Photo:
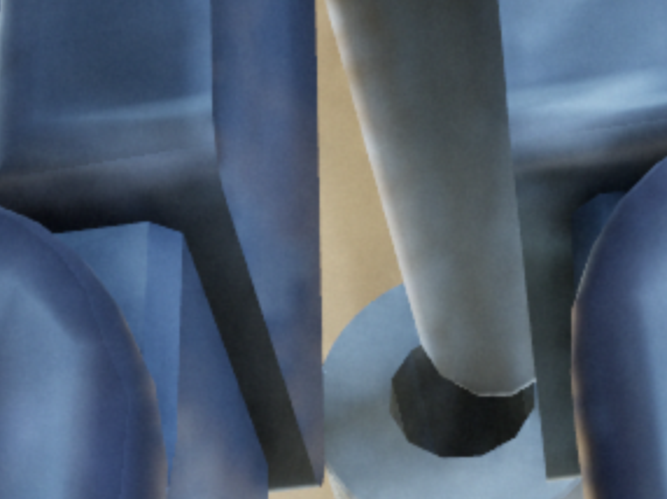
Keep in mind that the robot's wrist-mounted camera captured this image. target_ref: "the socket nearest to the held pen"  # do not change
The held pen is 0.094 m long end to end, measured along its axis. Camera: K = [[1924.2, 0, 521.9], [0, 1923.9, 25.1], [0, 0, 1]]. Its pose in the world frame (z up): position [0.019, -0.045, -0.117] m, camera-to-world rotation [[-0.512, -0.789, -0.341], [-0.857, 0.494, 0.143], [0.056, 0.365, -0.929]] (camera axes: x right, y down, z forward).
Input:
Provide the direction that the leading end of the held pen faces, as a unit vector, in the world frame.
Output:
[-0.71, 0.32, -0.62]
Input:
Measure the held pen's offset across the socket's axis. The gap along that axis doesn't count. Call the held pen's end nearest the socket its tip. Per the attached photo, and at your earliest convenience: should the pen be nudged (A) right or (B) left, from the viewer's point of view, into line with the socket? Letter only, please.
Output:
B
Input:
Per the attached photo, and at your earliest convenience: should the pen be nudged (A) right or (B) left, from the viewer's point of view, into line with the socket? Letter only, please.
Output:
B
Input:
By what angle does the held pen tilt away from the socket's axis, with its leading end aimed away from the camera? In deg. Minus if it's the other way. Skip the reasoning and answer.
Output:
11
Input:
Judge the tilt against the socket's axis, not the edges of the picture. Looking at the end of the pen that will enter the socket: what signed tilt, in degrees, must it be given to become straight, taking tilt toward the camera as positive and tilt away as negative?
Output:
11°
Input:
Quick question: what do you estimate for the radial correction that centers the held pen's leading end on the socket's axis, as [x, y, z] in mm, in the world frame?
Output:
[1.6, 3.0, -0.4]
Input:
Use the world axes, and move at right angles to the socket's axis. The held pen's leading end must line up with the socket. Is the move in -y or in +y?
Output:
+y
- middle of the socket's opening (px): [462, 392]
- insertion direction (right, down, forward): [0.08, 0.65, 0.76]
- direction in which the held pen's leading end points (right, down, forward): [0.05, 0.49, 0.87]
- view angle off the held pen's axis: 21°
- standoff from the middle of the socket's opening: 7.7 mm
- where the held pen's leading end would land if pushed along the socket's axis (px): [503, 392]
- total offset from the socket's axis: 3.4 mm
